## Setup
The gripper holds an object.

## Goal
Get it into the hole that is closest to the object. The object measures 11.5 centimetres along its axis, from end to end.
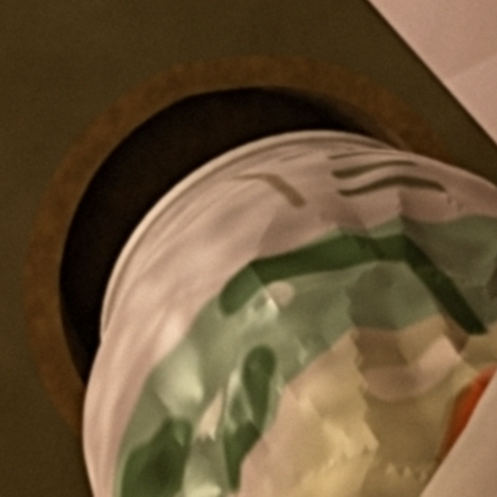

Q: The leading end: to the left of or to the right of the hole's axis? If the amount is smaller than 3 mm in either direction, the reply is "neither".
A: neither
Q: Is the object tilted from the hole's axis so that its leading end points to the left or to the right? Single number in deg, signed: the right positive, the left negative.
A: -7
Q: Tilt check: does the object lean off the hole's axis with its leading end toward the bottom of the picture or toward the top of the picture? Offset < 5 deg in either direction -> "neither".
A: Up
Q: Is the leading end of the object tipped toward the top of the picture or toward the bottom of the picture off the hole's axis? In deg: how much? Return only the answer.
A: 20 deg up
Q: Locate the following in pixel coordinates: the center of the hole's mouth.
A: (268, 281)
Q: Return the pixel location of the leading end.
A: (292, 305)
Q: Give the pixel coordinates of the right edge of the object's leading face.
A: (457, 283)
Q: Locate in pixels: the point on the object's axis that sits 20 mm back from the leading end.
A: (344, 386)
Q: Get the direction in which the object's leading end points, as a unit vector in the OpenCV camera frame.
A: [-0.37, -0.39, 0.84]
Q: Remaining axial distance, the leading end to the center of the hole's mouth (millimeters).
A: 18.8 mm
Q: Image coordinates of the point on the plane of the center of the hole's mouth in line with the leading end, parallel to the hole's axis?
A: (265, 281)
